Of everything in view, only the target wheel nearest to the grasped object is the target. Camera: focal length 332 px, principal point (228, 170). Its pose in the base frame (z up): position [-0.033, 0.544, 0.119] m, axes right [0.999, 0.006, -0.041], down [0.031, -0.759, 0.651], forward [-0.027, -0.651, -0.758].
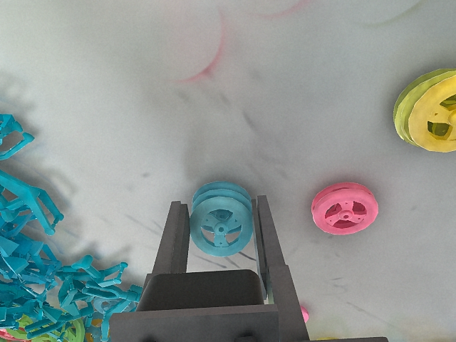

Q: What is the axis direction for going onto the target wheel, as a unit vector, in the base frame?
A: [0.00, 0.00, -1.00]
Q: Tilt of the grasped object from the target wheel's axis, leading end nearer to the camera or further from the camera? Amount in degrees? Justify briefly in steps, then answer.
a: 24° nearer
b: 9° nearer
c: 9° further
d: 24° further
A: Leading end at (221, 224)
10 mm back along its center line: (220, 234)
If it were straight, that would be at (220, 241)
The difference has a component of 5.7 px nearer to the camera
At about 1.38 px/mm, that's 5.7 / 1.38 = 4.1 mm
Its back end leans asin(4.1 / 10) = 24° that way, so its leading end points further from the camera
Answer: d
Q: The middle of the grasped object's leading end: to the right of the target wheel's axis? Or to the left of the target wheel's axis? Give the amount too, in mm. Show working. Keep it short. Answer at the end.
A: Leading end at (221, 224), target wheel at (222, 216)
Gap along the axis ≈ 5.7 mm
Pushed straight on, it lands at (221, 215)
Its miss has a component of 0.1 px to the left
Scale that way ≈ 2.03 px/mm
Offset = 0.1 / 2.03 = 0.0 mm
Answer: 0.0 mm
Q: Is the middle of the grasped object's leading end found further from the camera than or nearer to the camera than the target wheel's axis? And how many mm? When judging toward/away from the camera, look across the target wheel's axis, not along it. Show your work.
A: Leading end at (221, 224), target wheel at (222, 216)
Gap along the axis ≈ 5.7 mm
Pushed straight on, it lands at (221, 215)
Its miss has a component of 0.7 px nearer to the camera
Scale that way ≈ 1.36 px/mm
Offset = 0.7 / 1.36 = 0.5 mm
Answer: nearer, 0.5 mm
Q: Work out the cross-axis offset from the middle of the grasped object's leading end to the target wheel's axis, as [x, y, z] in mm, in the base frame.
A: [0.0, -0.5, 0.0]
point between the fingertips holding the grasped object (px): (220, 212)
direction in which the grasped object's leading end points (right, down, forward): [0.00, -0.29, 0.96]
